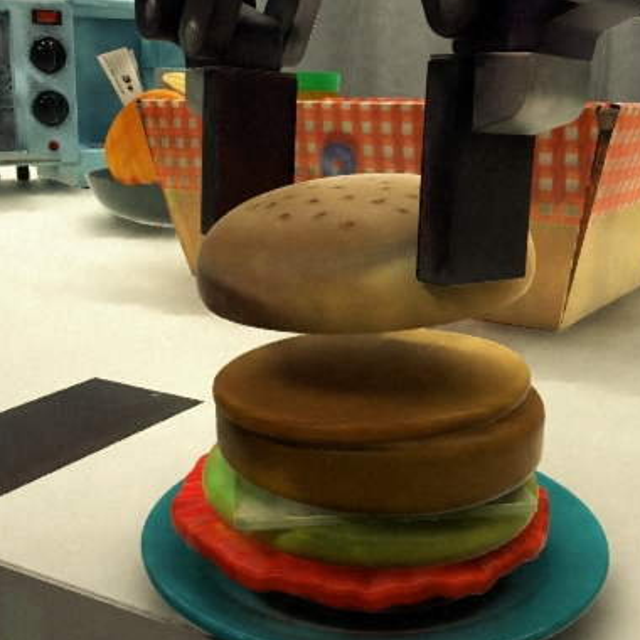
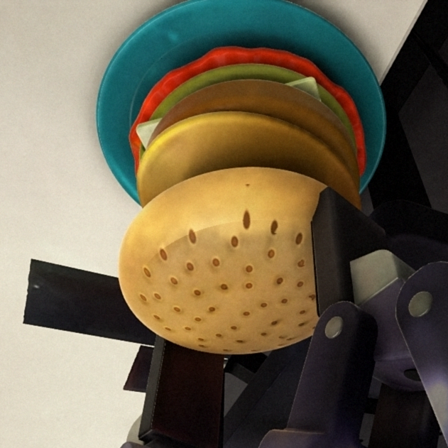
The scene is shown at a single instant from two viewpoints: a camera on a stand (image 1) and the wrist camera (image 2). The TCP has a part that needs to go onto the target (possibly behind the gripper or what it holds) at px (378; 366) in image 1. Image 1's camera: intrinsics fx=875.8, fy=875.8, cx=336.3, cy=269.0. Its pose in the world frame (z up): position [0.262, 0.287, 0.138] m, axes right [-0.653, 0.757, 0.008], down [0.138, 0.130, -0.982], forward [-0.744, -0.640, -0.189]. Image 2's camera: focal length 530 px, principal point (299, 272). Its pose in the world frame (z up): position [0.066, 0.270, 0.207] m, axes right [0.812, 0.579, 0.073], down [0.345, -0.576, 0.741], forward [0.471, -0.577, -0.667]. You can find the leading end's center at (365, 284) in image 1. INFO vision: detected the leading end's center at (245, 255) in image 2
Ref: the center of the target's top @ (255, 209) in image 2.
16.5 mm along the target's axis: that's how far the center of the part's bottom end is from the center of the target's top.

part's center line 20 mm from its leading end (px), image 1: (360, 188)
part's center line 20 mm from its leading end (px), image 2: (251, 313)
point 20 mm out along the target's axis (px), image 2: (256, 256)
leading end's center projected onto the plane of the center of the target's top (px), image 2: (244, 217)
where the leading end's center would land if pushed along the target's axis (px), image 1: (364, 360)
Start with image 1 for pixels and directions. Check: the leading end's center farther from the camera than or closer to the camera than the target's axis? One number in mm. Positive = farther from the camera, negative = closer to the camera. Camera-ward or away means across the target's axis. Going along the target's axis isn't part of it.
+4
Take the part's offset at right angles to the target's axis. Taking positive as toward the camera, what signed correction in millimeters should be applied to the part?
+4 mm
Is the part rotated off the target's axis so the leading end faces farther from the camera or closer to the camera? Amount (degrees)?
farther, 4°
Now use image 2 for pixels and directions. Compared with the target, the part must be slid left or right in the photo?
Right
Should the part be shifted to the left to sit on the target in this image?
No
